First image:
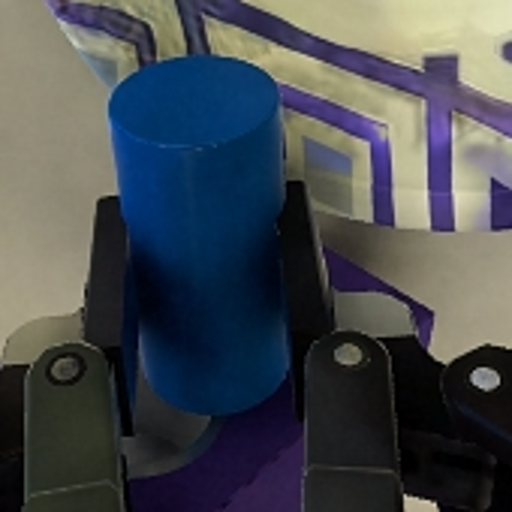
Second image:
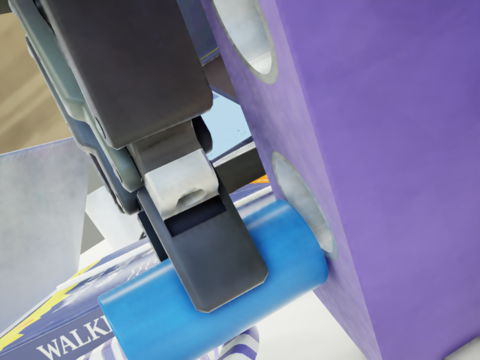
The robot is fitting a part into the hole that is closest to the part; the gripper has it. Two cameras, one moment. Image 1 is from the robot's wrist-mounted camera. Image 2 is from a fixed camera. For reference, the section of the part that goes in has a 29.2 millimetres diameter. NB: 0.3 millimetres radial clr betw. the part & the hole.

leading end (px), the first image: [216, 357]
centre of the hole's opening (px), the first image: [134, 397]
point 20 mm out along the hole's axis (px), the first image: [135, 318]
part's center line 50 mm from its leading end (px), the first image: [196, 146]
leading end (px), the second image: [300, 240]
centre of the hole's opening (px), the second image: [303, 206]
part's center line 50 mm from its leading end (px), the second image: [154, 325]
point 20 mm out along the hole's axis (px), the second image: [241, 241]
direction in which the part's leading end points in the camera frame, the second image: [0.85, -0.45, 0.26]
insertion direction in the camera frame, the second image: [0.86, -0.48, 0.15]
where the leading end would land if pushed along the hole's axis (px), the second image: [307, 236]
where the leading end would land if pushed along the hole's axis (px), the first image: [216, 366]

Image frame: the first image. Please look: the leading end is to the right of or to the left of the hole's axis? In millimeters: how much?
right, 15.4 mm

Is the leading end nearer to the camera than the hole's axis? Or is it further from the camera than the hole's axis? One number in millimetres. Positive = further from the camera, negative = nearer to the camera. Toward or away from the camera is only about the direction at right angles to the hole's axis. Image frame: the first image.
8.4

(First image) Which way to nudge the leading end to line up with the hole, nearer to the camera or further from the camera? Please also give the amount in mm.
nearer, 8.4 mm

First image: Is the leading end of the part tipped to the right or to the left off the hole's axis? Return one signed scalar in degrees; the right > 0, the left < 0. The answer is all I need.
7

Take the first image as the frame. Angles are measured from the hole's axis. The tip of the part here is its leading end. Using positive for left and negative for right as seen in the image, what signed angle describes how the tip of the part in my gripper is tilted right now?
-7°
